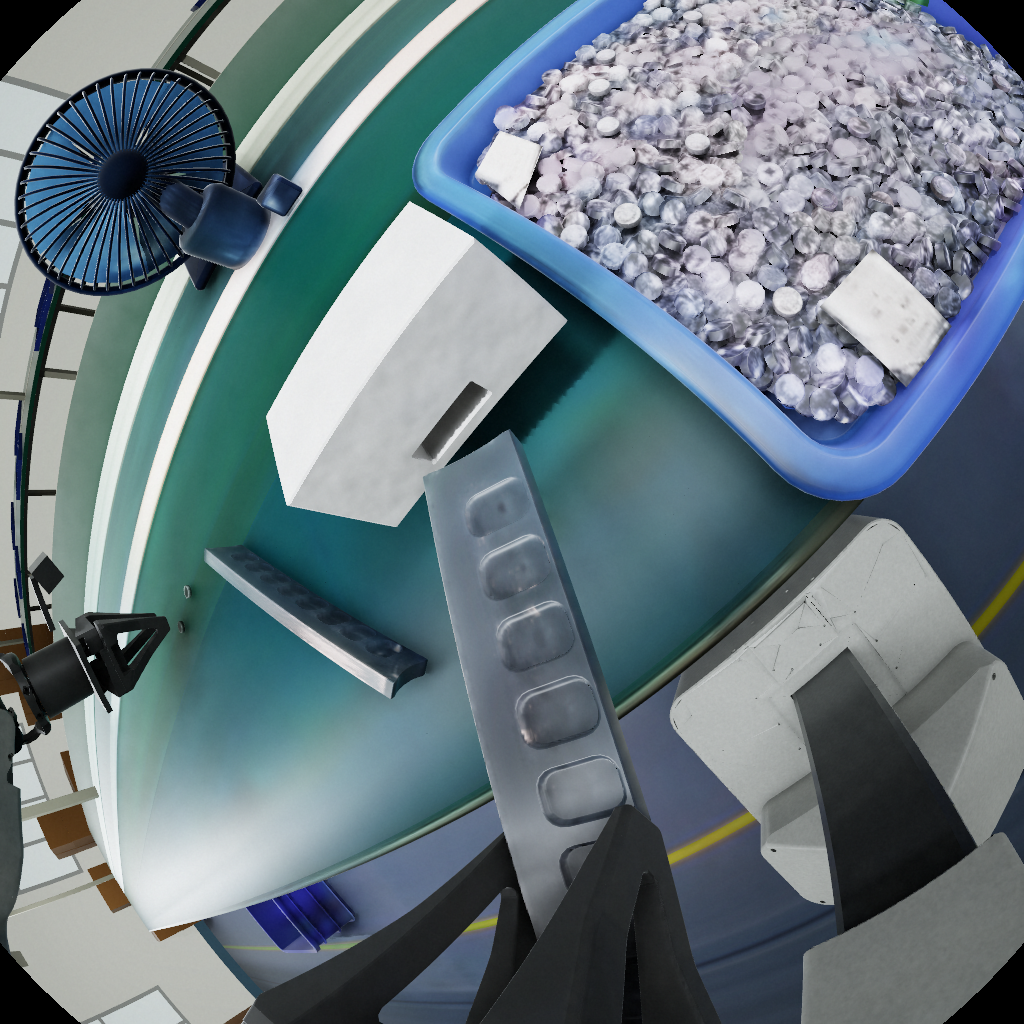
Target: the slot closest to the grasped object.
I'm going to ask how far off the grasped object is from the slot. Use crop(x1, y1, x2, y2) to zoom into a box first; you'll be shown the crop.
crop(260, 260, 810, 810)
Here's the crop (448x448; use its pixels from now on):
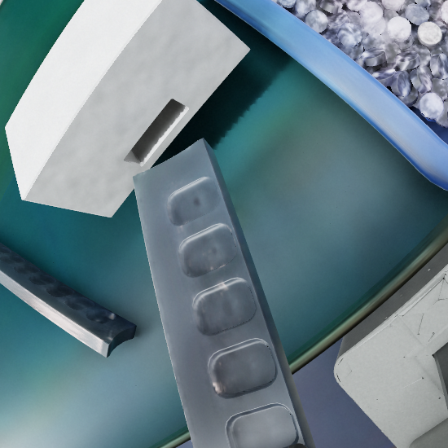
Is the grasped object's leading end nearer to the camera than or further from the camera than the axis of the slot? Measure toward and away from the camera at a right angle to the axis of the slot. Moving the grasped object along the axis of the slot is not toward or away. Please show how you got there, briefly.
Leading end at (172, 162), slot at (155, 134)
Gap along the axis ≈ 21.1 mm
Pushed straight in, it lands at (151, 132)
Its miss has a component of 4.1 px nearer to the camera
Scale that way ≈ 1.59 px/mm
Offset = 4.1 / 1.59 = 2.6 mm
Answer: nearer
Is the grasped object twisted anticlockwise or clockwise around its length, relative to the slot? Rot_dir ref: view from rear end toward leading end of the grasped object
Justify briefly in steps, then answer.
Across its leading end, its midline runs from (138, 181) to (208, 143)
Matched to the slot, that would run from (145, 185) to (202, 138)
So it's rolled about 15° clockwise
Answer: clockwise
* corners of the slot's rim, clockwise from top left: (171, 98), (189, 108), (142, 166), (122, 160)
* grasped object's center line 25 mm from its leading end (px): (186, 214)
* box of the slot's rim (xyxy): [122, 98, 189, 166]
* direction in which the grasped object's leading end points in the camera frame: [-0.25, -0.81, 0.53]
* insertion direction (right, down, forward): [-0.49, -0.70, 0.52]
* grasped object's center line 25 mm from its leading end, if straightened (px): (202, 206)
